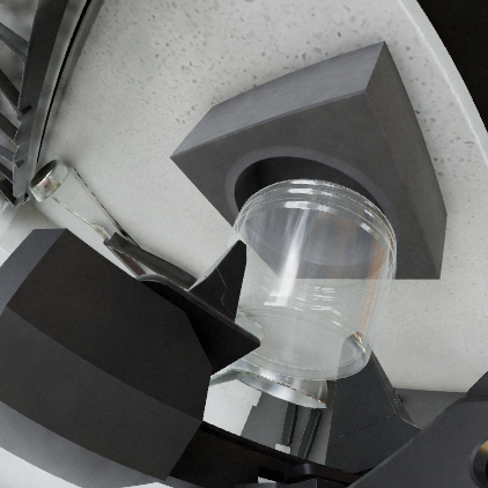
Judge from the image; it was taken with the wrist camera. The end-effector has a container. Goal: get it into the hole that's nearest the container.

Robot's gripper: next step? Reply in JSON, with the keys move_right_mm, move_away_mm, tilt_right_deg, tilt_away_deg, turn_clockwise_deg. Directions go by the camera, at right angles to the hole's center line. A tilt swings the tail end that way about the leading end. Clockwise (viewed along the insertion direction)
{"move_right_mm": -8.1, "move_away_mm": -3.6, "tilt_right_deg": -5, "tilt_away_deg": 9, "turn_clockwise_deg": 0}

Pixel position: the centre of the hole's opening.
(307, 219)

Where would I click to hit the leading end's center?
(315, 241)

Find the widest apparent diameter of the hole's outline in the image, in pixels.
161 px

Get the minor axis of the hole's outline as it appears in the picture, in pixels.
97 px

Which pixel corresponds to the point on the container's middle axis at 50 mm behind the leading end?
(295, 324)

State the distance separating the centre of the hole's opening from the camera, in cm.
18.2 cm

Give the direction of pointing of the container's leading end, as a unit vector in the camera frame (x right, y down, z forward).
[0.23, -0.75, 0.62]

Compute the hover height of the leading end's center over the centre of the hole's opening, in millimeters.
8 mm

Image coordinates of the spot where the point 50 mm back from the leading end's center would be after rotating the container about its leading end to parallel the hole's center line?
(282, 326)

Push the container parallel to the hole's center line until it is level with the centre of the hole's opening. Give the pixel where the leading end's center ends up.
(320, 228)
